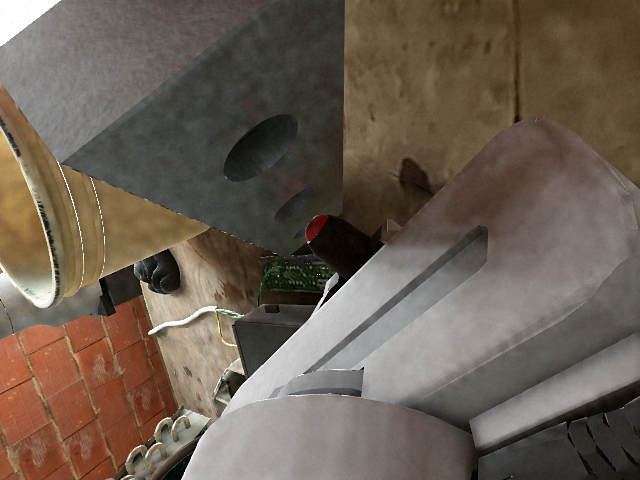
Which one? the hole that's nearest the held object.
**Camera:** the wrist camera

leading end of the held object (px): [309, 222]
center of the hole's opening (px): [295, 204]
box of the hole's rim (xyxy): [273, 186, 315, 221]
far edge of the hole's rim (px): [299, 209]
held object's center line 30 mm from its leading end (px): [352, 253]
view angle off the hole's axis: 75°
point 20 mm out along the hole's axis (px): [317, 231]
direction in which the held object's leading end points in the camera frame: [-0.80, -0.58, -0.17]
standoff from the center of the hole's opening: 13.1 mm
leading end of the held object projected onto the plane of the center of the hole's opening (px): [294, 204]
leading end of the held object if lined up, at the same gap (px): [310, 222]
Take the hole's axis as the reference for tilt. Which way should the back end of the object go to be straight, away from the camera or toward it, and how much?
Toward the camera, 18 degrees.
